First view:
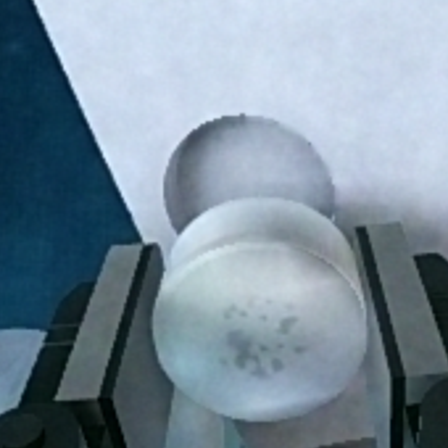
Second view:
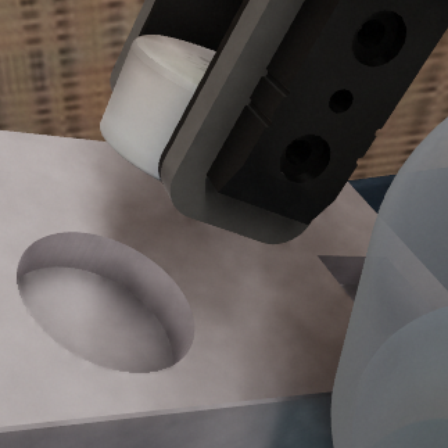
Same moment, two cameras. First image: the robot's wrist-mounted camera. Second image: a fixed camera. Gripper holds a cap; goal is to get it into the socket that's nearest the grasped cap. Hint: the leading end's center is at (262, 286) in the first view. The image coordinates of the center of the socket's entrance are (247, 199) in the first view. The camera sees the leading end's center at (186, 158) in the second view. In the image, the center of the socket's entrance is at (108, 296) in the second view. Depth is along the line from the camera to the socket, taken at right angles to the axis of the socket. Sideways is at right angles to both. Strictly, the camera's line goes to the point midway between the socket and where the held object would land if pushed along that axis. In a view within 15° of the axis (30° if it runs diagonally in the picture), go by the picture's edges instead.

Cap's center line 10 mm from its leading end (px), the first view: (260, 320)
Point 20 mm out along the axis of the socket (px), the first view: (221, 246)
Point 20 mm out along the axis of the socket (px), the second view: (156, 207)
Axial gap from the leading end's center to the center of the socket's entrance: 26 mm
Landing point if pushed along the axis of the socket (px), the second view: (125, 272)
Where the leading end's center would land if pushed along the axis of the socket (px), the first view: (288, 220)
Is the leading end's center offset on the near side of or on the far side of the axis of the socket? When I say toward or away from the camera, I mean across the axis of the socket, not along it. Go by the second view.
Far side
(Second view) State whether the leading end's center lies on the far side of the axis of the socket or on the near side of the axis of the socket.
Far side
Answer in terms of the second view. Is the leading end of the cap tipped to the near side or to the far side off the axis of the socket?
Near side
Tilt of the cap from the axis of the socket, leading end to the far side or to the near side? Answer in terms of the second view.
Near side
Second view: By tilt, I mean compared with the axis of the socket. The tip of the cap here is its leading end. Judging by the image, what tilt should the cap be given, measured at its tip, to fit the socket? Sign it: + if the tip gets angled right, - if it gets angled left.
-4°
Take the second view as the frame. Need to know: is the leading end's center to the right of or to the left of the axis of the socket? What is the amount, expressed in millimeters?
Right, 1 mm
